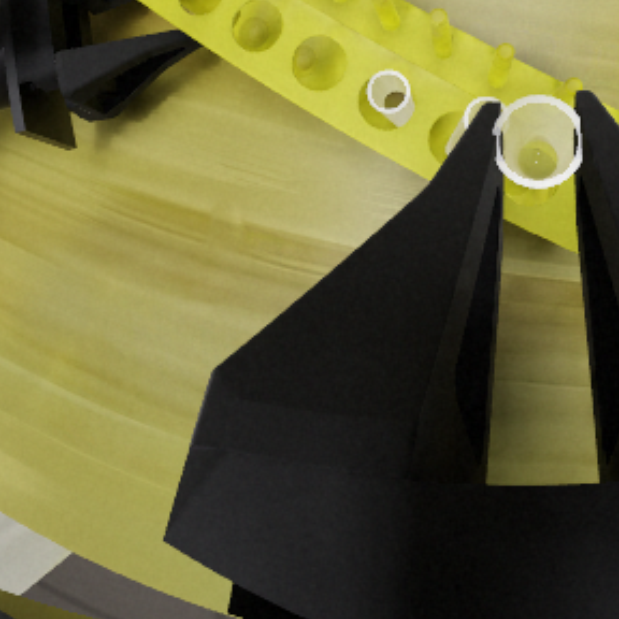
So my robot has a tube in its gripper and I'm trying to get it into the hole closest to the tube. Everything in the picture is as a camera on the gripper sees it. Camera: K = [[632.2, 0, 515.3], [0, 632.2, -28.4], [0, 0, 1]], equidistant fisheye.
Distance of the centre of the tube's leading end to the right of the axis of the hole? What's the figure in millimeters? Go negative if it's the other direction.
1.0
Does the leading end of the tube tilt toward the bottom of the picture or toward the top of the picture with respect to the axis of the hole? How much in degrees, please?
up, 1 degree
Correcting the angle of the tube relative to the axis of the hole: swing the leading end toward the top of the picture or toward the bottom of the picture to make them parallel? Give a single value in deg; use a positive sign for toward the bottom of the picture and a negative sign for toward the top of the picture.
1
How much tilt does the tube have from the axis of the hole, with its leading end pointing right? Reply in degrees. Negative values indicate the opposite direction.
6
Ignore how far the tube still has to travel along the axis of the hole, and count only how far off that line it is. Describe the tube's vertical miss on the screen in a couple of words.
Too far up
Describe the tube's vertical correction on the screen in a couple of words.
Move it down
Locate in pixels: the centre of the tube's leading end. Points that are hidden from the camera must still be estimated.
(537, 160)
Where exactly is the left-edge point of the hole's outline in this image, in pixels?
(501, 177)
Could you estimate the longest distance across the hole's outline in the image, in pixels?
59 px
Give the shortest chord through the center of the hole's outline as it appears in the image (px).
58 px
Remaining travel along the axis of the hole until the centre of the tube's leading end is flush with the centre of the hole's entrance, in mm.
Unclear when looking along the axis: about 5 to 31 mm. A side view would help.
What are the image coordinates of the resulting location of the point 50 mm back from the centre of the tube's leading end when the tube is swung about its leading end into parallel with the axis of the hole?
(557, 154)
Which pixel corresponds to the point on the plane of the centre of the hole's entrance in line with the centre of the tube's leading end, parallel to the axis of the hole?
(533, 161)
